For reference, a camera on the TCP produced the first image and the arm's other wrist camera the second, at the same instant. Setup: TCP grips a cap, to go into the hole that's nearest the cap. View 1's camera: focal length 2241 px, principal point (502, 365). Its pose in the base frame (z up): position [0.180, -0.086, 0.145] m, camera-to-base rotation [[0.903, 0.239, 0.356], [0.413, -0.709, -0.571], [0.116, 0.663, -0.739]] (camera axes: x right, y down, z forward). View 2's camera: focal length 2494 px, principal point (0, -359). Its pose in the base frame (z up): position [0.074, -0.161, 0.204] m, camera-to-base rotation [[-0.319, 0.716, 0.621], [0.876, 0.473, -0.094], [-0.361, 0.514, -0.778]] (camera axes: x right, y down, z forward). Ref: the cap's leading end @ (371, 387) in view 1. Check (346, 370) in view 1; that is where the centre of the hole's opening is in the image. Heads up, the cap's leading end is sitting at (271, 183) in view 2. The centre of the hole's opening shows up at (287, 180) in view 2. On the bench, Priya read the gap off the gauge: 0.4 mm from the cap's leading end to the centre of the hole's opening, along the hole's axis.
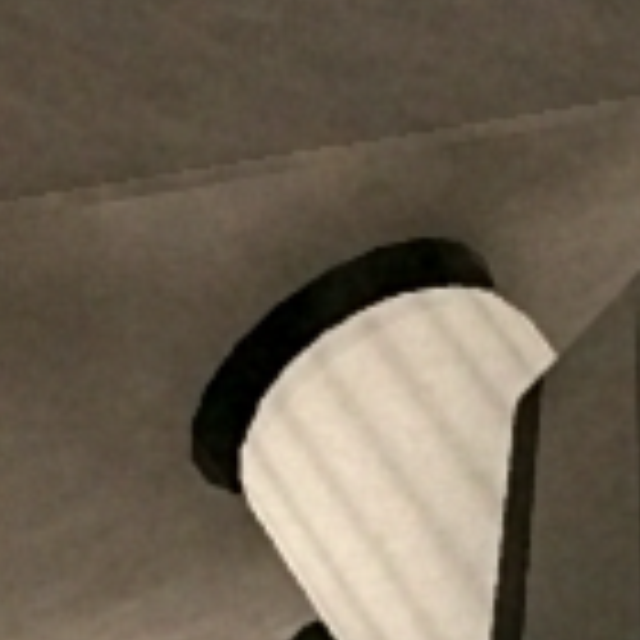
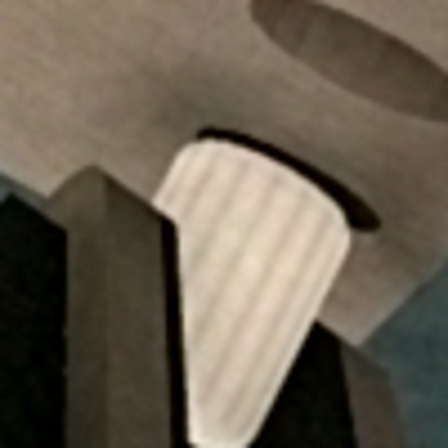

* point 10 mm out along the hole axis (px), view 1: (481, 548)
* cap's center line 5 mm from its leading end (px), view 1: (433, 475)
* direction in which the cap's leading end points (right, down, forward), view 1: [-0.52, -0.71, 0.47]
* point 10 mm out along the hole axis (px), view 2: (226, 305)
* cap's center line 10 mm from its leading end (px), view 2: (209, 305)
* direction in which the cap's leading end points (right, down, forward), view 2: [0.49, -0.78, 0.39]
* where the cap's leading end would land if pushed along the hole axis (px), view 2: (274, 177)
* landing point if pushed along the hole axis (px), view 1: (366, 379)

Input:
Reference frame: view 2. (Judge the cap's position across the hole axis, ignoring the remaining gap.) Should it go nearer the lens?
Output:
Yes

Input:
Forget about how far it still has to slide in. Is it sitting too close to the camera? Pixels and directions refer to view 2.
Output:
No

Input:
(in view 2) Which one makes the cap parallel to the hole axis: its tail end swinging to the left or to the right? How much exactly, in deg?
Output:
1° right

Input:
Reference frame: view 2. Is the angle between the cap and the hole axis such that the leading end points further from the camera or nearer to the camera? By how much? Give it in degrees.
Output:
2° further

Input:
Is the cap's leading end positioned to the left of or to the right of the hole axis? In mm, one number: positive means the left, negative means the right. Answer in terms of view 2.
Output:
1.0

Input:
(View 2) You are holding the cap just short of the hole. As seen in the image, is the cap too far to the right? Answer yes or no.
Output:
No
